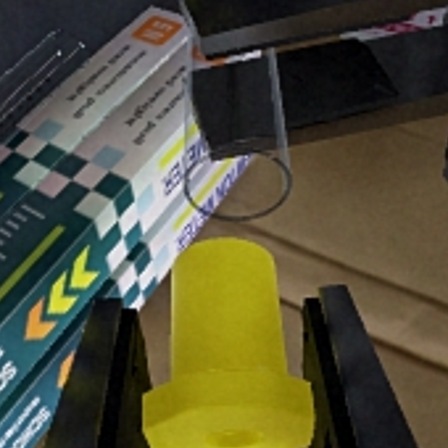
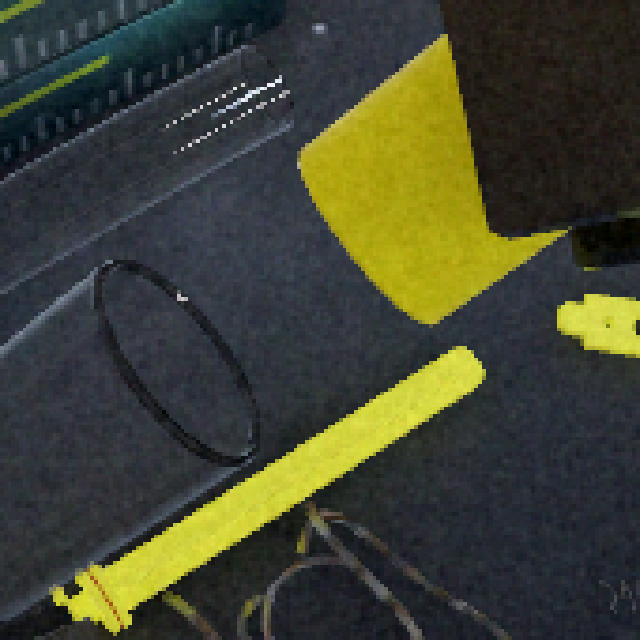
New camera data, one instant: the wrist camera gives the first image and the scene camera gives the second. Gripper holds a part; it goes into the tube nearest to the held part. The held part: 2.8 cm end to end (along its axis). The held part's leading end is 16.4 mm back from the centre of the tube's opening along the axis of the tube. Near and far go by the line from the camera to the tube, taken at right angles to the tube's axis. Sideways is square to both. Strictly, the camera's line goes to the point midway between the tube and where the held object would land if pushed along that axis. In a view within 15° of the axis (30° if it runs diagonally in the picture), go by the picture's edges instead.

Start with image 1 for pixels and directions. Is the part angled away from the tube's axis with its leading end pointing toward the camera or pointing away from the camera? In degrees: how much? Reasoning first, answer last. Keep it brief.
Leading end at [223, 266]
20 mm back along its center line: [229, 383]
If it were straight, that would be at [227, 381]
The difference has a component of 1.6 px away from the camera
At about 3.02 px/mm, that's 1.6 / 3.02 = 0.5 mm
Its rear end leans asin(0.5 / 20) = 1° that way, so its leading end points toward the camera
=> Toward, 1 degree

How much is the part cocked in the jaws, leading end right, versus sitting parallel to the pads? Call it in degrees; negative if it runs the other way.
0

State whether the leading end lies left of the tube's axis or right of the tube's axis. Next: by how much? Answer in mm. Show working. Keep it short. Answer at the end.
Leading end at [223, 266], tube at [237, 187]
Gap along the axis ≈ 16.4 mm
Pushed straight in, it lands at [220, 188]
Its miss has a component of 17.0 px left
Scale that way ≈ 5.82 px/mm
Offset = 17.0 / 5.82 = 2.9 mm
=> Left, 2.9 mm
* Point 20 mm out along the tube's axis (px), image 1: [242, 284]
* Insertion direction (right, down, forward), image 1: [-0.07, -0.66, 0.75]
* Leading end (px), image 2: [367, 237]
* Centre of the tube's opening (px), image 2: [183, 358]
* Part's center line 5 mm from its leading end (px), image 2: [420, 197]
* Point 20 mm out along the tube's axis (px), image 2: [394, 205]
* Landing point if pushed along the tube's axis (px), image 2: [200, 357]
